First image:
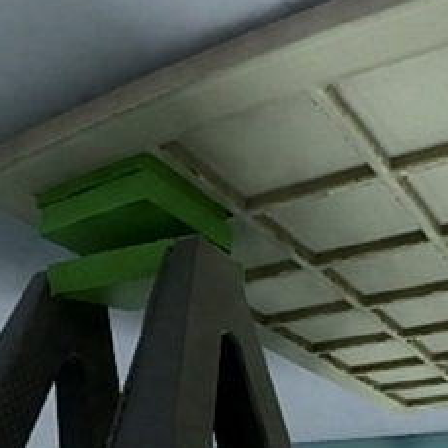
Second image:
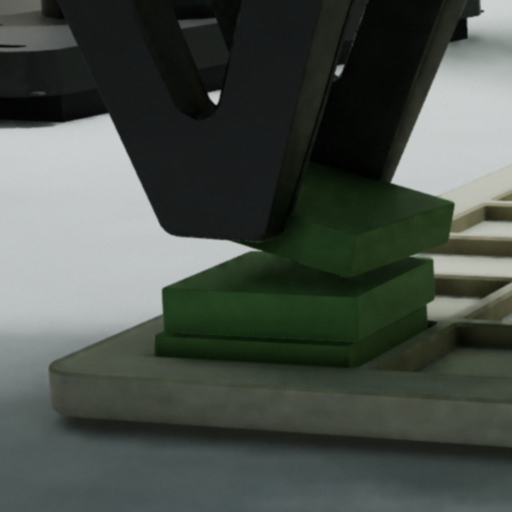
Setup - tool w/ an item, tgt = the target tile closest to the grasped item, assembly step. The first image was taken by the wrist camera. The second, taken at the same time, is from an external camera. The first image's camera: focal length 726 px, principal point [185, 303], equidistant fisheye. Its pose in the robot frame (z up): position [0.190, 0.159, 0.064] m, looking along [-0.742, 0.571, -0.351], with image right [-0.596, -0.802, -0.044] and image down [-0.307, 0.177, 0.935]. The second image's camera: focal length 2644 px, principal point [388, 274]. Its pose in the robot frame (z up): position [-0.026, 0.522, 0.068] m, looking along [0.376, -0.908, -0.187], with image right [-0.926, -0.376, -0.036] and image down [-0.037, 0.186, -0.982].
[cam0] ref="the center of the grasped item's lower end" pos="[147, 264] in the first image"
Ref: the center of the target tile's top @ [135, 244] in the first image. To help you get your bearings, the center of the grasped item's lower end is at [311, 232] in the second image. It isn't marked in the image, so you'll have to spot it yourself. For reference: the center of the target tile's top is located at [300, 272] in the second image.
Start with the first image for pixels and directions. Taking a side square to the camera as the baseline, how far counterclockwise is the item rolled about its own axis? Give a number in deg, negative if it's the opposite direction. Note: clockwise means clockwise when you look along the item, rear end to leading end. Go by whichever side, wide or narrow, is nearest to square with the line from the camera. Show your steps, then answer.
Across its leading end, its midline runs from [90, 276] to [211, 251]
Square to the camera, that would run from [75, 268] to [219, 259]
So it's rolled about 32° counterclockwise
Answer: +32

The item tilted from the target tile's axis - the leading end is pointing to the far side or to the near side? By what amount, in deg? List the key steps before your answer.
If it were straight, the item would be seen about 67° from end-on
It's seen about 77° from end-on
Its rear end leans 77 - 67 = 10° to the far side, so its leading end points to the near side
Answer: 10° to the near side

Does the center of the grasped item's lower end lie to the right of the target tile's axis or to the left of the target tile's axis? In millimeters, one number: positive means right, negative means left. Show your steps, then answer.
Leading end at [147, 264], target tile at [135, 244]
Gap along the axis ≈ 4.3 mm
Pushed straight on, it lands at [149, 241]
Its miss has a component of 13.7 px right
Scale that way ≈ 5.65 px/mm
Offset = 13.7 / 5.65 = 2.4 mm
Answer: +2.4

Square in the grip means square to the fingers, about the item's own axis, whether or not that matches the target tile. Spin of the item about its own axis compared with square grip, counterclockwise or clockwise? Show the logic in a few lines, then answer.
Across its leading end, its midline runs from [90, 276] to [211, 251]
Square in the fingers, that would run from [91, 276] to [210, 250]
So it's rolled about 2° clockwise
Answer: Clockwise

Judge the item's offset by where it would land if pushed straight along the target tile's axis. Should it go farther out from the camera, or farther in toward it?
Farther out from the camera, 1.6 mm.

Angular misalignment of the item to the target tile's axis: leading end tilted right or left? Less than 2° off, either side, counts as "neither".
Left

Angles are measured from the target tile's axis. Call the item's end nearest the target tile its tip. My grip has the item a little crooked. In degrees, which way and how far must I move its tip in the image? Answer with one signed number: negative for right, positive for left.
-7°

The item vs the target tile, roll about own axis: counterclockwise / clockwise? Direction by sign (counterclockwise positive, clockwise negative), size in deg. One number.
-7
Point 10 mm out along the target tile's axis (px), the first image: [131, 297]
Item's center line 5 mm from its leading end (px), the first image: [149, 292]
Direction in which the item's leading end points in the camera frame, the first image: [-0.07, -0.98, 0.17]
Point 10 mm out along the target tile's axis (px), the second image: [296, 190]
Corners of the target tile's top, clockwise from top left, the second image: [158, 288], [249, 249], [436, 256], [356, 296]
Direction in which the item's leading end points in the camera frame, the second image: [-0.16, 0.95, 0.28]
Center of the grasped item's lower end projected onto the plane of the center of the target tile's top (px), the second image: [312, 267]

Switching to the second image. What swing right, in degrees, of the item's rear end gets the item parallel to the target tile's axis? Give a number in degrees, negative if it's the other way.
-11

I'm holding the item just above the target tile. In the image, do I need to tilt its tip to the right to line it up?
Yes

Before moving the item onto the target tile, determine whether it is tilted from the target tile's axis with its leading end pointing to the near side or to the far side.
Far side

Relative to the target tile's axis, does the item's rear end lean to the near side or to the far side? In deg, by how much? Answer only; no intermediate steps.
6° to the near side
